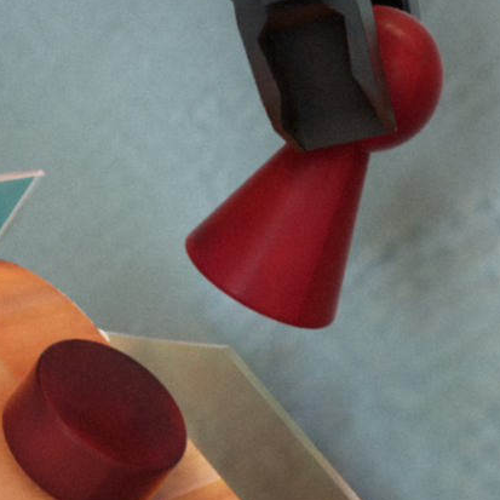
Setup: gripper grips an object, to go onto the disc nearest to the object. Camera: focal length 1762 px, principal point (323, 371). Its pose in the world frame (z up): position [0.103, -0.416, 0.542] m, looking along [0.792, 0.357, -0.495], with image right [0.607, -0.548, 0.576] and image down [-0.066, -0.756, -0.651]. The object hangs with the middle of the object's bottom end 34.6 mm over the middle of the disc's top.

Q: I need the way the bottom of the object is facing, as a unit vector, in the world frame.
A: [-0.06, -0.22, -0.97]
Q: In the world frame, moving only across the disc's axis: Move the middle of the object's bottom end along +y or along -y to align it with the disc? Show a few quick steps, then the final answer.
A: Move right ≈ -8.1 mm, along [0.48, -0.88, 0.00]
Move farther from the camera ≈ -24.1 mm, along [0.88, 0.48, 0.00]
y: -8.1 × -0.88 + -24.1 × 0.48 = -4.4 mm
=> -y
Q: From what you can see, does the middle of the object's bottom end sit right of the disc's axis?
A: yes
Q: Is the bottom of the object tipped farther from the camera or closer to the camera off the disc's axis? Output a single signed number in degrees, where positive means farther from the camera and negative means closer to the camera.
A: -10
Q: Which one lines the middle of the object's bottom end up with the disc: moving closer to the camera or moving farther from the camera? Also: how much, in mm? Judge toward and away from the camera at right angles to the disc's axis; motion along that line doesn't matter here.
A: closer, 24.1 mm
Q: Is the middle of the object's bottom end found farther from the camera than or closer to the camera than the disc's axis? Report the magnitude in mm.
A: farther, 24.1 mm
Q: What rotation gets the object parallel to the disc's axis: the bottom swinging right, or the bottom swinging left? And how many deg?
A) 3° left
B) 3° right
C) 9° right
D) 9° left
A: D
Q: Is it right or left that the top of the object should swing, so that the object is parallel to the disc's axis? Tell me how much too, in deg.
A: right, 9°
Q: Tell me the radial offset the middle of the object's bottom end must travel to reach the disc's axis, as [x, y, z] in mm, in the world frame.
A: [-25.0, -4.5, 0.0]
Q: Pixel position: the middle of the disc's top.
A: (115, 402)
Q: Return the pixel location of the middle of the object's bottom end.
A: (258, 282)
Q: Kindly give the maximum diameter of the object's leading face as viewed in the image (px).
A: 169 px
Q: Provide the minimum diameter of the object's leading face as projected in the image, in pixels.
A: 55 px
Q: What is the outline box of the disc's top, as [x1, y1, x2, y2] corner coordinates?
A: [38, 336, 188, 471]
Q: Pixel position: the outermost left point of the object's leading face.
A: (185, 240)
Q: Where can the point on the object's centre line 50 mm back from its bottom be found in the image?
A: (363, 96)
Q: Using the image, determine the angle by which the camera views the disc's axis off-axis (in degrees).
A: 55°
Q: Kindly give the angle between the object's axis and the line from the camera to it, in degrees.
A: 71°
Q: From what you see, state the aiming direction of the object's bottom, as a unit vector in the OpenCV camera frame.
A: [-0.48, 0.81, 0.35]
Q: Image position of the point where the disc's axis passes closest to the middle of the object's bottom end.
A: (196, 301)
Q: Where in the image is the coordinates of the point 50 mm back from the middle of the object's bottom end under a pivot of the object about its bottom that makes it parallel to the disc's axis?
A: (386, 127)
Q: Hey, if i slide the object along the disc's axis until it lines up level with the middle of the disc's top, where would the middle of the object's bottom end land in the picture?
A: (178, 379)
